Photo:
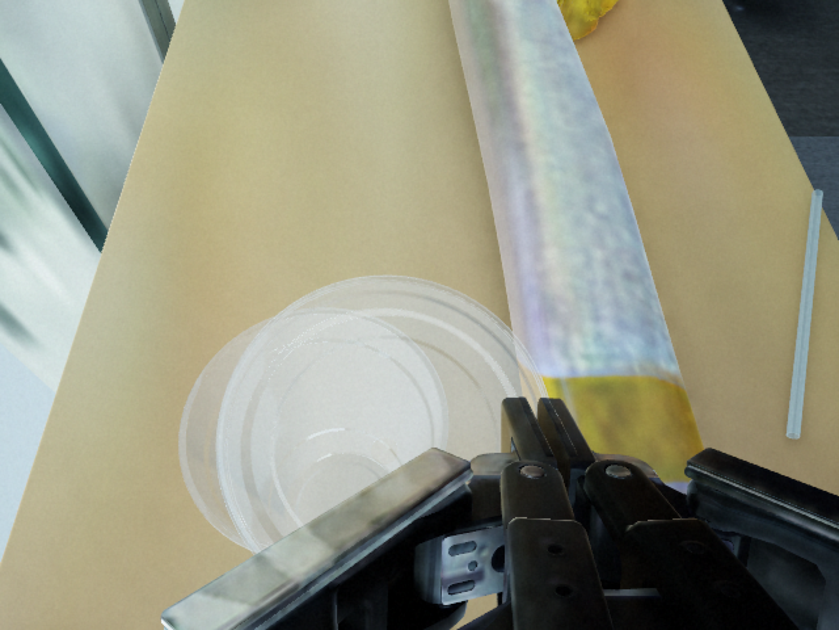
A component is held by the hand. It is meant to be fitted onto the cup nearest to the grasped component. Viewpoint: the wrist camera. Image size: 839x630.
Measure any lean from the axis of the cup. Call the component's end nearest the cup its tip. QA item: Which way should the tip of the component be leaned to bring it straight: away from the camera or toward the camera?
The tip should be leaned 33° toward the camera.
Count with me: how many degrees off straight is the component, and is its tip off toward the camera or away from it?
33 degrees, away from the camera.
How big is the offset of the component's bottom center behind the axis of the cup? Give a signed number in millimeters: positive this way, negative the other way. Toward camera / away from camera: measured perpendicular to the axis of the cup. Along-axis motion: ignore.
-26.1
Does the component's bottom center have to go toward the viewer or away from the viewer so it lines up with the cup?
away
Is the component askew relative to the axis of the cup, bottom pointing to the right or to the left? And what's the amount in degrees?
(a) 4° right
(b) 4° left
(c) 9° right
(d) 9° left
c
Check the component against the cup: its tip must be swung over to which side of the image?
Left
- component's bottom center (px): [386, 444]
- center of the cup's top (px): [315, 418]
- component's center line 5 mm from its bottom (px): [385, 448]
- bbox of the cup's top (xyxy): [178, 306, 449, 560]
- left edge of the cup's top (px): [177, 451]
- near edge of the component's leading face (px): [438, 603]
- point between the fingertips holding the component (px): [531, 432]
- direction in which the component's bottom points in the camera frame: [0.00, -0.02, 1.00]
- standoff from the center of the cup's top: 29.4 mm
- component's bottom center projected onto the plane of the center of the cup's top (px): [389, 477]
